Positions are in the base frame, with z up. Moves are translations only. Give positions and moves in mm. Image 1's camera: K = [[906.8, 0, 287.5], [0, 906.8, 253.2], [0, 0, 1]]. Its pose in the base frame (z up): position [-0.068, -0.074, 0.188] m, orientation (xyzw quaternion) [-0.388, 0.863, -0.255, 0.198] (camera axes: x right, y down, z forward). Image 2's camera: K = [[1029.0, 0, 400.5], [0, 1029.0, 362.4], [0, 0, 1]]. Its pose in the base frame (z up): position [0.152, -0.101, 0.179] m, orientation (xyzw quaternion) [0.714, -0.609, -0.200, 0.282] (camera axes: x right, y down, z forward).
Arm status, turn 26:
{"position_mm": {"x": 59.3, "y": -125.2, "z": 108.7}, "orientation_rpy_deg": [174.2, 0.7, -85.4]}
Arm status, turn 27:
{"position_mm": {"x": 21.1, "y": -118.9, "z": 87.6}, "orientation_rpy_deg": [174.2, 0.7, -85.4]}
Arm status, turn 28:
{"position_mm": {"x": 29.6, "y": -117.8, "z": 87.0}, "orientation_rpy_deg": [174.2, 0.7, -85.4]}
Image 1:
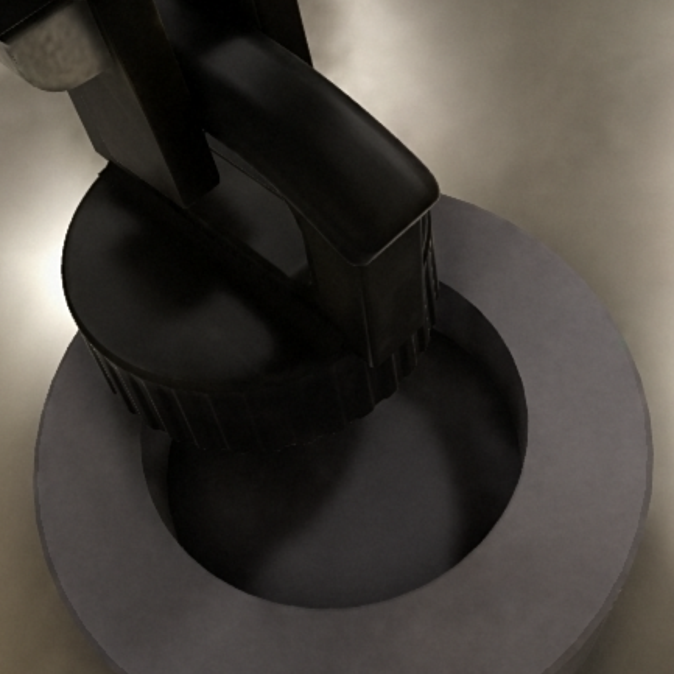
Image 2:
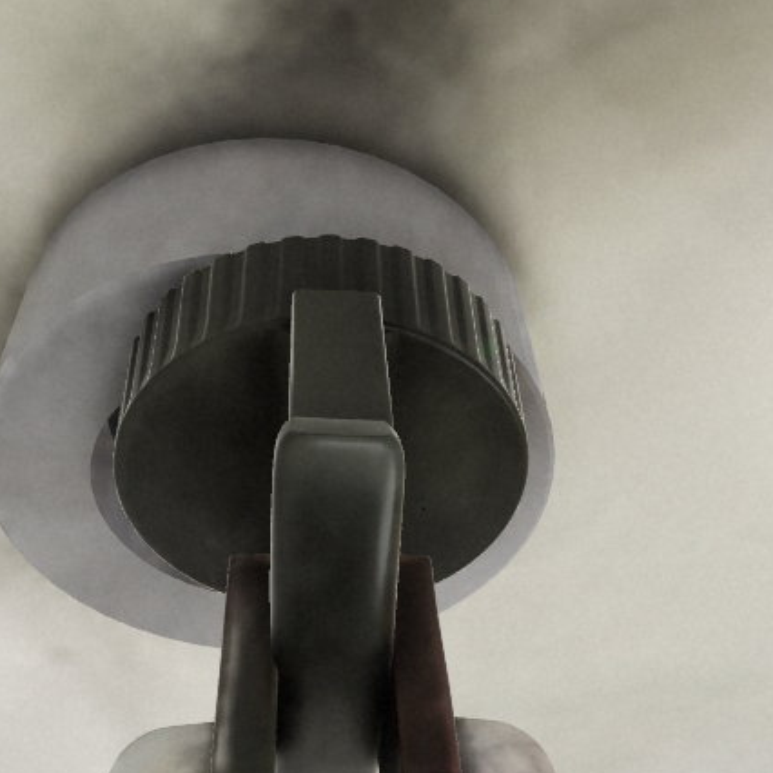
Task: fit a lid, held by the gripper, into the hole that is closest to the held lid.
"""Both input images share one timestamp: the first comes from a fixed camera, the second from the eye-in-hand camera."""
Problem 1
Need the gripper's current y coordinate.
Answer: -117.8
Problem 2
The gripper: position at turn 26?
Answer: {"x": 59.3, "y": -125.2, "z": 108.7}
